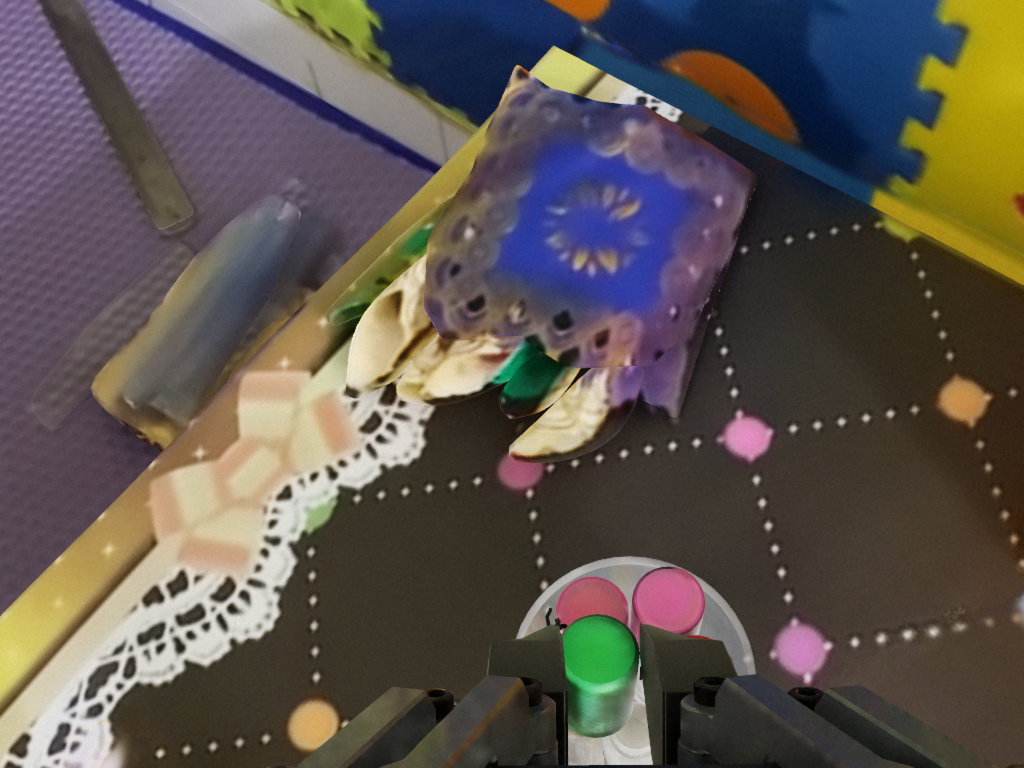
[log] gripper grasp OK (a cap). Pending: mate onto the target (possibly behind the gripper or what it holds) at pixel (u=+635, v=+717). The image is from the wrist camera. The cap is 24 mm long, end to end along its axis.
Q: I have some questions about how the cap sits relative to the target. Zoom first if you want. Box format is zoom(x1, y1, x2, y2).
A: zoom(510, 588, 690, 768)
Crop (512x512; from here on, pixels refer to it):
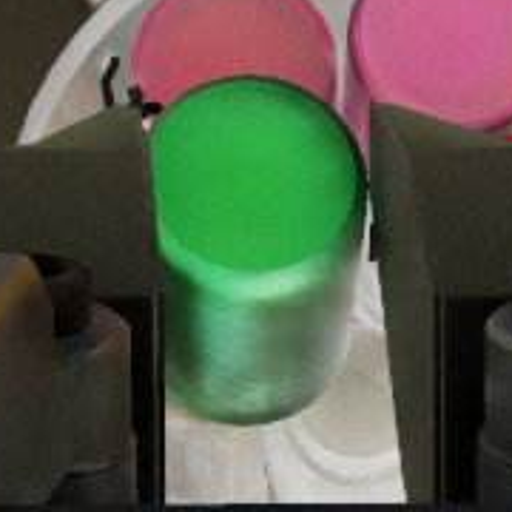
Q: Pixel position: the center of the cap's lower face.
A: (240, 319)
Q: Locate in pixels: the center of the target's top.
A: (358, 369)
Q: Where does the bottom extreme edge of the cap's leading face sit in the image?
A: (245, 426)
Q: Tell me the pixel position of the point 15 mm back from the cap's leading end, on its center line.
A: (247, 229)
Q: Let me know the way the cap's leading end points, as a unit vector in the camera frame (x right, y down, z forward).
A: [0.03, 0.64, 0.77]
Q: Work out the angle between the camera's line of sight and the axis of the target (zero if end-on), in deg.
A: 12.4°
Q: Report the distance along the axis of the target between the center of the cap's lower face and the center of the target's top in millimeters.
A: Hard to tell from nearly end-on: roughly 11 to 39 mm. A side view would settle it.
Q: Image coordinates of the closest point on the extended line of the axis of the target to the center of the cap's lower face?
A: (361, 318)
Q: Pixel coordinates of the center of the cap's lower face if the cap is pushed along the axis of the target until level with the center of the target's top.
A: (245, 370)
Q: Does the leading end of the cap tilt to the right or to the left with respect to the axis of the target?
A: Left
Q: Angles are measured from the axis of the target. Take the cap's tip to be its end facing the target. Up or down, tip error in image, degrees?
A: Down 11.1°
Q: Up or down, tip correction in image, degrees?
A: Up 11.1°
